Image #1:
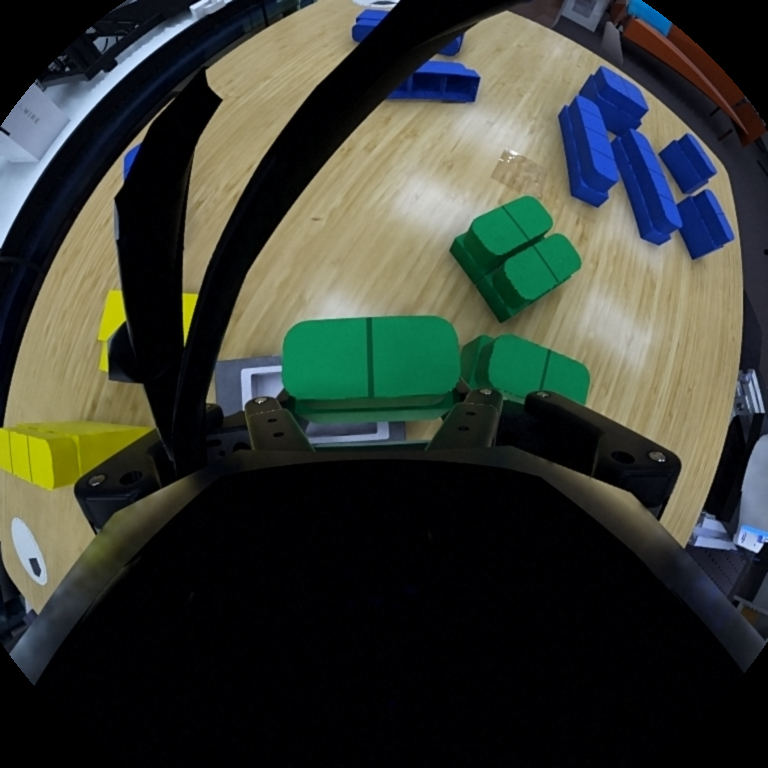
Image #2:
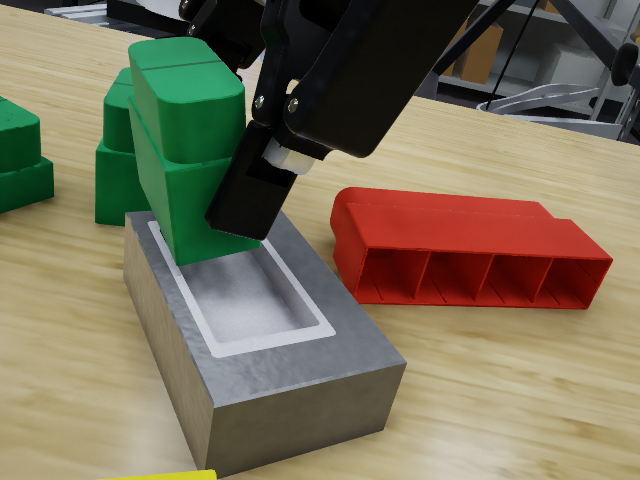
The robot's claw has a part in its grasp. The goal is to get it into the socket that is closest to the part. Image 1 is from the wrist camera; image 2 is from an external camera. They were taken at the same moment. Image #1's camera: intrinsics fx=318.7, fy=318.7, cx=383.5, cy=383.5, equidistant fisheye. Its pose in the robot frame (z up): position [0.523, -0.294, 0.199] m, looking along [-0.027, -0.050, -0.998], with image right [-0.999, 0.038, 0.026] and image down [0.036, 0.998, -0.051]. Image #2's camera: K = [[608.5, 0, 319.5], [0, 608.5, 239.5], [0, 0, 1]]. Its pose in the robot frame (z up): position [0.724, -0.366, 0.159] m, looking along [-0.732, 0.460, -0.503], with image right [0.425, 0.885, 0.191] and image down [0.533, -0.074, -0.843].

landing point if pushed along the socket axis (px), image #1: x=374, y=391
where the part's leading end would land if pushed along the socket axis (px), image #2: x=194, y=225

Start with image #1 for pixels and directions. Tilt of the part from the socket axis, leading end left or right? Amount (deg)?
right, 1°
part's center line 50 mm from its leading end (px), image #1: x=371, y=362
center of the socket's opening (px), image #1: x=311, y=403

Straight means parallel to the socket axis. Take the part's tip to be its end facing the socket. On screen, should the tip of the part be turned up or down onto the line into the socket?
up

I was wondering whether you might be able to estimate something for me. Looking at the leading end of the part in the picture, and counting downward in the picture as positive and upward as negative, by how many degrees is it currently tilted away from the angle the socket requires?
+10°

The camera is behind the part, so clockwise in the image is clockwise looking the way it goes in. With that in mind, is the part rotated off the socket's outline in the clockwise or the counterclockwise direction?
It's rotated off in the clockwise direction.

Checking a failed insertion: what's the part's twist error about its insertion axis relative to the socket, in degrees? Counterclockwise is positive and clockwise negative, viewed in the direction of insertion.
-2°
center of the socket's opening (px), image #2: x=234, y=273
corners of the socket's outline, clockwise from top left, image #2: x=158, y=228, x=246, y=221, x=321, y=324, x=217, y=344

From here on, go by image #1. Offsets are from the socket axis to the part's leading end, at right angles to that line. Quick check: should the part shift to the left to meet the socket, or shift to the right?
It should shift to the left.
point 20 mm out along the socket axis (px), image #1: x=302, y=403
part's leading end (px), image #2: x=196, y=211
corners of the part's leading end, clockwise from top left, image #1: x=313, y=364, x=434, y=359, x=438, y=419, x=313, y=423
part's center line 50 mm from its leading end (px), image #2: x=184, y=89
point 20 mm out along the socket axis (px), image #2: x=241, y=225

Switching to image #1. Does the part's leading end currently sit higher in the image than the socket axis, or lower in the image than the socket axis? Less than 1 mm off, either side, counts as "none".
higher

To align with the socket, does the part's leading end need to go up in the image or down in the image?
down
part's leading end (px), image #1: x=374, y=391
